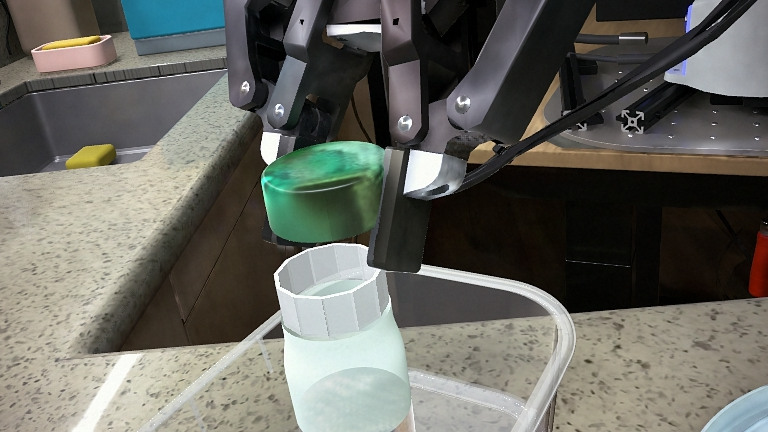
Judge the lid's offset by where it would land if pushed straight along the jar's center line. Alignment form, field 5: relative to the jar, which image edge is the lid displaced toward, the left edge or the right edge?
Right edge

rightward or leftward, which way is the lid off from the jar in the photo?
rightward

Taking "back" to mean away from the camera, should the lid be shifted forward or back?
forward

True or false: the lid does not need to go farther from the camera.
True
